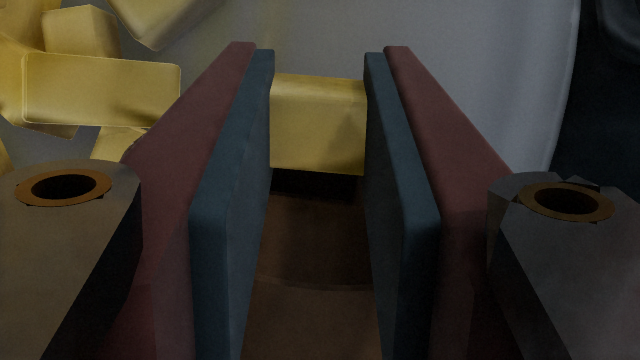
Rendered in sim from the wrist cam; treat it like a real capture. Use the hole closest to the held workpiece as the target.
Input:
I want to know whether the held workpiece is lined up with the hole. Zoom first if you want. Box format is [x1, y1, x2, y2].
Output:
[160, 50, 430, 320]
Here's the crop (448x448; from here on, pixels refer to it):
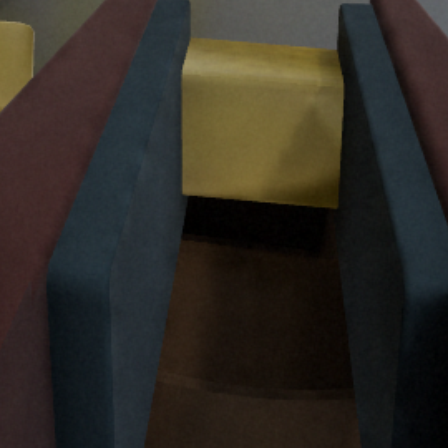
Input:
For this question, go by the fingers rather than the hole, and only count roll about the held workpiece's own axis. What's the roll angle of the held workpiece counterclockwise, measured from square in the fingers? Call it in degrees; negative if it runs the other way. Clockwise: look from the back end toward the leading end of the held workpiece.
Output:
-4
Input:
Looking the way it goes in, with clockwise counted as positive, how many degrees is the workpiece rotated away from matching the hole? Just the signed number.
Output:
+6
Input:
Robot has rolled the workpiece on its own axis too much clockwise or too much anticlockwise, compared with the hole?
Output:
clockwise
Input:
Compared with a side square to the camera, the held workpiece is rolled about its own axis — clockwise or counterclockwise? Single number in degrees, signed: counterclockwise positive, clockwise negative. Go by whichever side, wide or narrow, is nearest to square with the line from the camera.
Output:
-4
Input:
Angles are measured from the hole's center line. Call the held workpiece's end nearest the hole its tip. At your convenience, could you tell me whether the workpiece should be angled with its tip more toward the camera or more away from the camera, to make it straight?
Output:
Away
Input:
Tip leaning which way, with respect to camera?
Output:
Toward the camera.
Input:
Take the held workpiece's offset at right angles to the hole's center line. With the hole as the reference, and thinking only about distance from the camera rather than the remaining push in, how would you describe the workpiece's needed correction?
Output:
Further from the camera
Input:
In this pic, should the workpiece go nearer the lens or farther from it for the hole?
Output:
Farther
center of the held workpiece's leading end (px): [248, 178]
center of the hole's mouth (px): [236, 213]
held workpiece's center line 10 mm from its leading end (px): [255, 78]
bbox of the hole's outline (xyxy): [131, 169, 341, 261]
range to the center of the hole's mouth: 12.0 cm
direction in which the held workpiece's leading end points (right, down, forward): [-0.07, 0.92, 0.39]
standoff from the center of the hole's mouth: 7.8 mm
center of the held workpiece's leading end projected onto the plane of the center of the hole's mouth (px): [235, 248]
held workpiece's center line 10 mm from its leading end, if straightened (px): [266, 81]
